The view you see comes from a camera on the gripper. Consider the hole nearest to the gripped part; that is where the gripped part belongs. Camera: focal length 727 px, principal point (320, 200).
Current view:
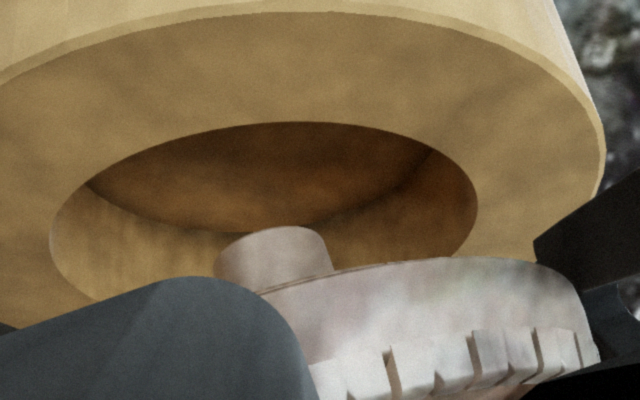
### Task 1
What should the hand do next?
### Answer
Swing the gripped part's tail end 9° left, pivoting on its leading end. Move the gripped part 5.6 mm away from the camera. Then push it straight in.
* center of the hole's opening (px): (270, 247)
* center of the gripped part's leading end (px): (268, 256)
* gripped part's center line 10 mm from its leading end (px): (283, 309)
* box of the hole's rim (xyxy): [48, 122, 477, 325]
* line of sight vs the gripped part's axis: 62°
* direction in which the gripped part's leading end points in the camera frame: [-0.28, -0.81, 0.51]
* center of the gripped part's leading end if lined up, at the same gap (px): (272, 269)
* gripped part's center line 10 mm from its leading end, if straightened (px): (273, 312)
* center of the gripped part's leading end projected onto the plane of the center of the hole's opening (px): (265, 233)
